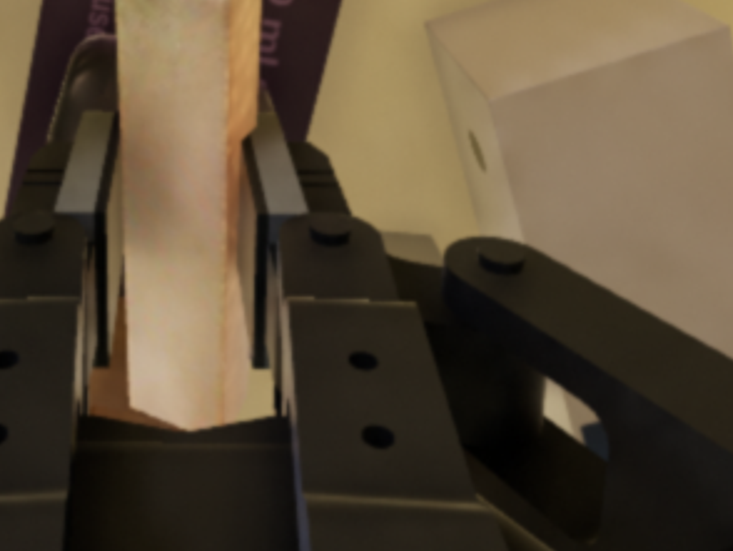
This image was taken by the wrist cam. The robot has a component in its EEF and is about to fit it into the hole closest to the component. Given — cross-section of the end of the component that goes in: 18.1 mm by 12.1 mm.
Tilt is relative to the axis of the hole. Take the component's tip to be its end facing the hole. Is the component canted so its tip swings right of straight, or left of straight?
Right

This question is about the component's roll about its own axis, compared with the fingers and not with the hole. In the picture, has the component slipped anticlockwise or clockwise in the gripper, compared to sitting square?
clockwise

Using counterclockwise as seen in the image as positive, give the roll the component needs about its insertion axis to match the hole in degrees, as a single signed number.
26

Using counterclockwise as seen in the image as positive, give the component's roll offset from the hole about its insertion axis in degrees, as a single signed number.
-26

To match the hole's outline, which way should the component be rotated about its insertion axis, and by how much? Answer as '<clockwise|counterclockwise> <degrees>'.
counterclockwise 26

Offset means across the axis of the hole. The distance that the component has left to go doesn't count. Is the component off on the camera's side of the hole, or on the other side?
the other side

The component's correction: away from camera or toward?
Toward the camera.

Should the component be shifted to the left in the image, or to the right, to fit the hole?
It should be shifted to the left.

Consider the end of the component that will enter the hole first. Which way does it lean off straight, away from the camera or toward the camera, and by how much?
Away from the camera, 13°
